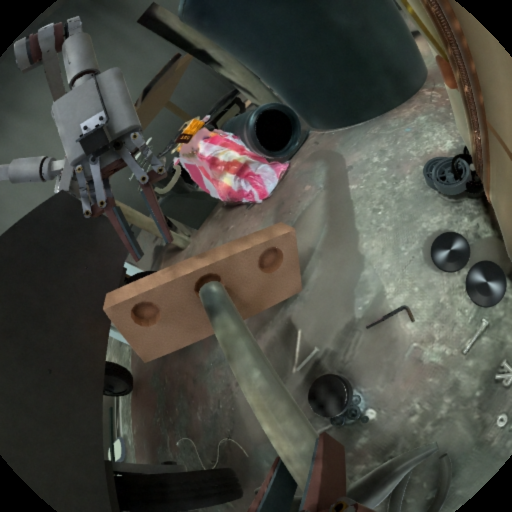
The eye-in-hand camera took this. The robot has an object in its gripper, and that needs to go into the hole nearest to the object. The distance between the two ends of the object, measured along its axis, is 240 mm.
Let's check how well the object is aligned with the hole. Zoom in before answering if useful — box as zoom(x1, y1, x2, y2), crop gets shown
zoom(130, 230, 280, 380)
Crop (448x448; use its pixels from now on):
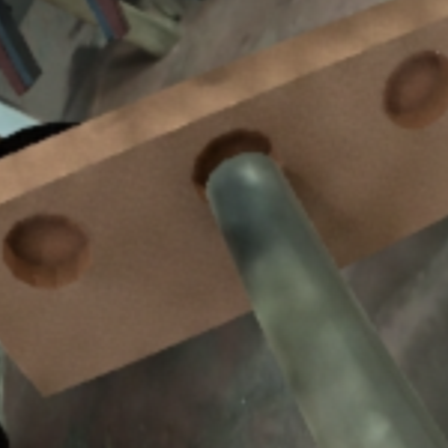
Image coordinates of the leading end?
(242, 180)
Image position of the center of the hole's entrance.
(237, 171)
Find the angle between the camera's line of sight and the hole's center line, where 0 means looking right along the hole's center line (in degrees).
34
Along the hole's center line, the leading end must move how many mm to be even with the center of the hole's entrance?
6.3 mm
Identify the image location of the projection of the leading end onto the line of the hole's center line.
(242, 180)
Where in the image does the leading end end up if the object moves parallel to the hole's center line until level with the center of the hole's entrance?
(237, 171)
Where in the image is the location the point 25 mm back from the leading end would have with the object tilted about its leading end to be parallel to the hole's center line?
(263, 220)
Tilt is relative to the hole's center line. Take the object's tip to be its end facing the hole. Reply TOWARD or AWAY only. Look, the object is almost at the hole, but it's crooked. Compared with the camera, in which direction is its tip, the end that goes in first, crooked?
TOWARD
